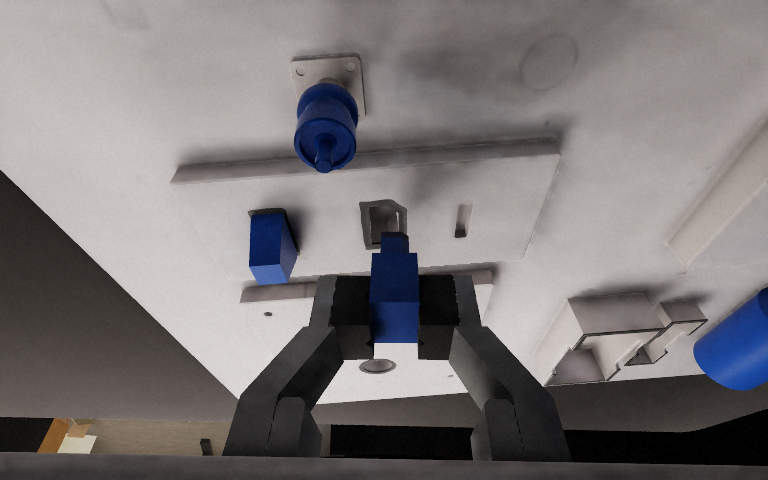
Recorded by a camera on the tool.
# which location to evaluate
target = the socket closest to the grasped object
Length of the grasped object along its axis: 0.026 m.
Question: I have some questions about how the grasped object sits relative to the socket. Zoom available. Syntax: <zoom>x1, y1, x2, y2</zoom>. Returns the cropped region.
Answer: <zoom>270, 150, 510, 390</zoom>
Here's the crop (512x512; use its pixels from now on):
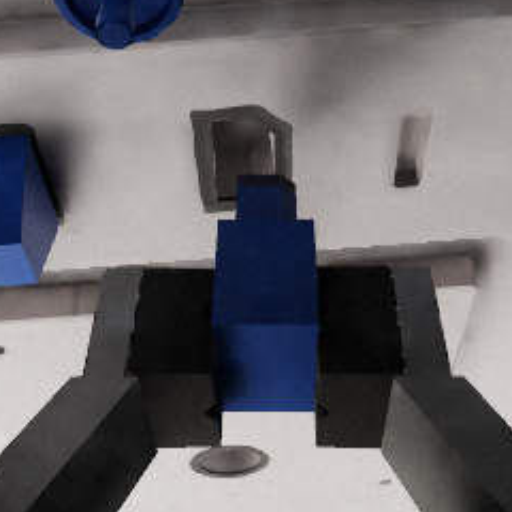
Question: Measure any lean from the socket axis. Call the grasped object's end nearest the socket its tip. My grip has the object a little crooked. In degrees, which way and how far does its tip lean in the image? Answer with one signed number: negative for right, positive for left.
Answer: -5°
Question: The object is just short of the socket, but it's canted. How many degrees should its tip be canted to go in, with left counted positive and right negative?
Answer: +5°
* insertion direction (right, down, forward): [-0.06, -0.74, 0.67]
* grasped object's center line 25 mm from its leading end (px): (267, 365)
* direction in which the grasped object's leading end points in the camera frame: [0.03, -0.73, 0.68]
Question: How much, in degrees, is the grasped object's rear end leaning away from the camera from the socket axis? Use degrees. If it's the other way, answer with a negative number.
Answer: -1
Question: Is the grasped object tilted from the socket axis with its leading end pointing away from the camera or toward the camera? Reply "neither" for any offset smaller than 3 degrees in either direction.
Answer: neither
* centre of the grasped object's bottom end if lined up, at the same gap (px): (249, 227)
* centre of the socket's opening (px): (244, 162)
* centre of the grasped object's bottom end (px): (267, 213)
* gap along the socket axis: 13.5 mm
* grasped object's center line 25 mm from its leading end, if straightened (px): (284, 366)
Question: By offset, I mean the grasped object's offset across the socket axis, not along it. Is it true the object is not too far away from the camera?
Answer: Yes
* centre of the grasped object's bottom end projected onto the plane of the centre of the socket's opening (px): (260, 148)
